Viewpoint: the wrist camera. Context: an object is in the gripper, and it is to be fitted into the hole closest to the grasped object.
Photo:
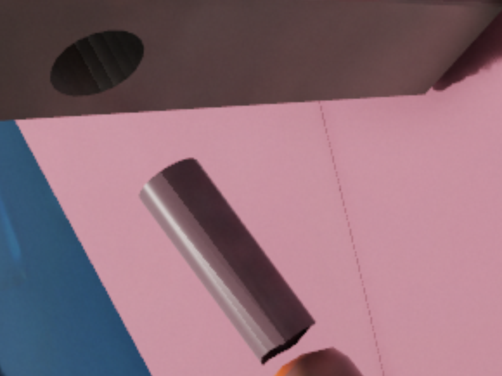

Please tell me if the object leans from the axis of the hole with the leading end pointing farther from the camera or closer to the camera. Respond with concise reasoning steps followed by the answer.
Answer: If it were straight, the object would be seen about 65° from end-on
It's seen about 70° from end-on
Its rear end leans 70 - 65 = 5° farther from the camera, so its leading end points closer to the camera
Answer: closer
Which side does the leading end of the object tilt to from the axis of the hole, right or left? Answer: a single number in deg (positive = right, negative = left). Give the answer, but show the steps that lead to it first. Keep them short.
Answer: Leading end at (167, 178)
20 mm back along its center line: (263, 303)
If it were straight, that would be at (242, 312)
The difference has a component of 23.7 px right
At about 7.96 px/mm, that's 23.7 / 7.96 = 3.0 mm
Its rear end leans asin(3.0 / 20) = 9° that way, so its leading end points left
Answer: -9
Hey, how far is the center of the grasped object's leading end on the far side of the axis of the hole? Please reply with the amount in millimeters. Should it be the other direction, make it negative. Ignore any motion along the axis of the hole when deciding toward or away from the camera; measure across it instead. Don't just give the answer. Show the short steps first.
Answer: Leading end at (167, 178), hole at (98, 64)
Gap along the axis ≈ 13.5 mm
Pushed straight in, it lands at (119, 90)
Its miss has a component of 32.8 px farther from the camera
Scale that way ≈ 4.46 px/mm
Offset = 32.8 / 4.46 = 7.4 mm
Answer: +7.4
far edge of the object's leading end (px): (173, 189)
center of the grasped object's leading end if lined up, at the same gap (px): (149, 157)
